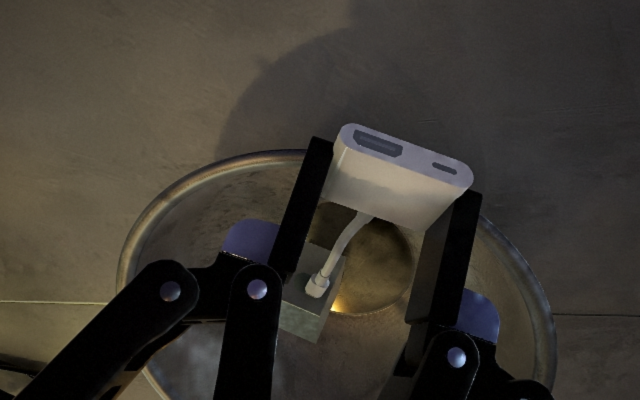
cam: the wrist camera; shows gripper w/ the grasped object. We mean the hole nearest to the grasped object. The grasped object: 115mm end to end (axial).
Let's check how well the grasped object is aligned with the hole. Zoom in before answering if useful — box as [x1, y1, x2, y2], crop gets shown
[260, 230, 360, 330]
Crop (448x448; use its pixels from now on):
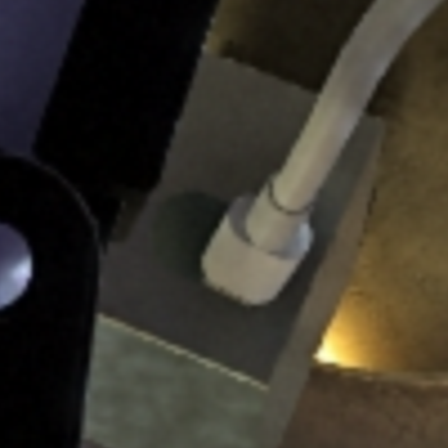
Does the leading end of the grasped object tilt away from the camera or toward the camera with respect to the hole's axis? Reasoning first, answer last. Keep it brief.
Leading end at (228, 292)
50 mm back along its center line: (355, 106)
If it were straight, that would be at (249, 56)
The difference has a component of 35.9 px toward the camera
At about 10.46 px/mm, that's 35.9 / 10.46 = 3.4 mm
Its back end leans asin(3.4 / 50) = 4° that way, so its leading end points away from the camera
So: Away
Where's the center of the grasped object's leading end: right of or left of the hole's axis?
Right
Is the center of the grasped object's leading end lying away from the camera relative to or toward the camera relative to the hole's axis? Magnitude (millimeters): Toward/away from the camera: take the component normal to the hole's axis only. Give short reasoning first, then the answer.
Leading end at (228, 292), hole at (208, 240)
Gap along the axis ≈ 1.8 mm
Pushed straight in, it lands at (227, 299)
Its miss has a component of 57.3 px toward the camera
Scale that way ≈ 8.83 px/mm
Offset = 57.3 / 8.83 = 6.5 mm
So: Toward, 6.5 mm
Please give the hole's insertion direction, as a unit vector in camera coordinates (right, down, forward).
[-0.05, 0.57, 0.82]
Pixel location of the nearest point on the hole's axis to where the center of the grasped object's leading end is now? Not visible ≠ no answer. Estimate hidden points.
(208, 233)
